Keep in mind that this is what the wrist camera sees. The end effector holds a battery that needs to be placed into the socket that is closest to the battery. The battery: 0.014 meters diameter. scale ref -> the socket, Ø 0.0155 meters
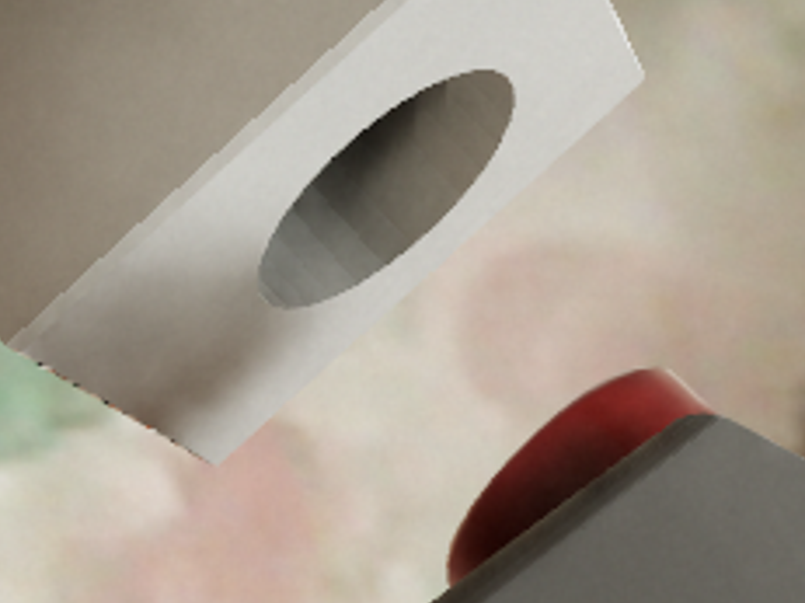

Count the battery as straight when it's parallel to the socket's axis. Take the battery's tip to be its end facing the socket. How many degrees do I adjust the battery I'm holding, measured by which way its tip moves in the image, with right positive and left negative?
3°
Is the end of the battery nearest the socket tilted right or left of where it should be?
left
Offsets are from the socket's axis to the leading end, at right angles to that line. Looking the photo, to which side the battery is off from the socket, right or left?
Left
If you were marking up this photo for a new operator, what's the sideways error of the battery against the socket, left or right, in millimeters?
Left, 3.1 mm
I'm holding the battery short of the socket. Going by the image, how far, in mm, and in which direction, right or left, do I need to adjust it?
3.1 mm, right
